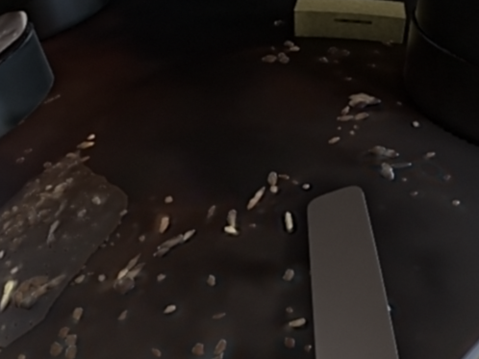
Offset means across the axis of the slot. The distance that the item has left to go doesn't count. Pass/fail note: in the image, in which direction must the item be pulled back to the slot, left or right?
Right
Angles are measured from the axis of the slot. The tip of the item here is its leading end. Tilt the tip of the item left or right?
Right
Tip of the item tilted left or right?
Left
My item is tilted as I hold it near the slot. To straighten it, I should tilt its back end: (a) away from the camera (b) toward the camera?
a
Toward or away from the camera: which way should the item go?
Away from the camera
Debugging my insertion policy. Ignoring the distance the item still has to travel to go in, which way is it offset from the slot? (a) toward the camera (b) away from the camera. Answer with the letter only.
a
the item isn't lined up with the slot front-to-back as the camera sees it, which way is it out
forward, toward the camera
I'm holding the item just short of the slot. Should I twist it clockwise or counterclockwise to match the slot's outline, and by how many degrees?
Clockwise, 23 degrees.
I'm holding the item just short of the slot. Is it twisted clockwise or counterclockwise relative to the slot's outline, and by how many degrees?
Counterclockwise, 23 degrees.
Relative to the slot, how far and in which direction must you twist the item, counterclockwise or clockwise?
Twist it 23° clockwise.
